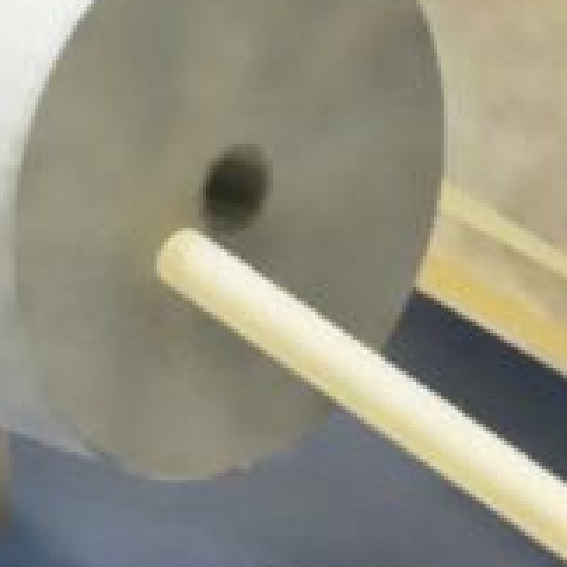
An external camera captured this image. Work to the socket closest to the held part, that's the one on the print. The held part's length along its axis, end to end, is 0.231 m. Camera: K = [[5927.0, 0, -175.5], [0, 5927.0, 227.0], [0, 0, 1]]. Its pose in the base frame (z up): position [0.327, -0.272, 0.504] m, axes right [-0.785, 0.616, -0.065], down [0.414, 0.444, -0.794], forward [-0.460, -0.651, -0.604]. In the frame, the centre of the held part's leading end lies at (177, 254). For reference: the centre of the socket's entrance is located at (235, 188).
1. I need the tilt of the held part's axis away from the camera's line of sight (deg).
54.2 degrees
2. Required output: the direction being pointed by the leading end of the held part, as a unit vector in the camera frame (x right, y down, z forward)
[-0.64, -0.45, 0.63]
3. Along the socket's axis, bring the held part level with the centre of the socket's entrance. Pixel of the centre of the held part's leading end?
(163, 249)
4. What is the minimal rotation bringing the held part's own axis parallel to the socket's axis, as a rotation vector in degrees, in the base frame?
[15, 0, 3]
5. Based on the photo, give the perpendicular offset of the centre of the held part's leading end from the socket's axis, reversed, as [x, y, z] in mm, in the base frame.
[-7.0, -0.8, 1.0]
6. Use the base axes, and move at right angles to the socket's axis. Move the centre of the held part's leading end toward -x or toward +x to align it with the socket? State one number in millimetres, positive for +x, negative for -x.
-7.0
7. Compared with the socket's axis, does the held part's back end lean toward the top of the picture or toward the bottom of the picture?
down
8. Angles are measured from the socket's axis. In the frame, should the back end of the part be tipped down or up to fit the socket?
up
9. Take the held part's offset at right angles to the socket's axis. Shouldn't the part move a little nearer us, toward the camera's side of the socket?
No
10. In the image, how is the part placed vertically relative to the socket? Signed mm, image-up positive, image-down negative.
-5.2 mm
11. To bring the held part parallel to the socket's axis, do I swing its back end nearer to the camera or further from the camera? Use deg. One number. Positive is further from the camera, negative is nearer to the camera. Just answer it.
-7.7
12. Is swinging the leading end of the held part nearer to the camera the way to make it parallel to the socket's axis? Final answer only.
no
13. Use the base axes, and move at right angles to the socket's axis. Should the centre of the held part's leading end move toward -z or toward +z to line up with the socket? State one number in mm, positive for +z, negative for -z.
+1.0
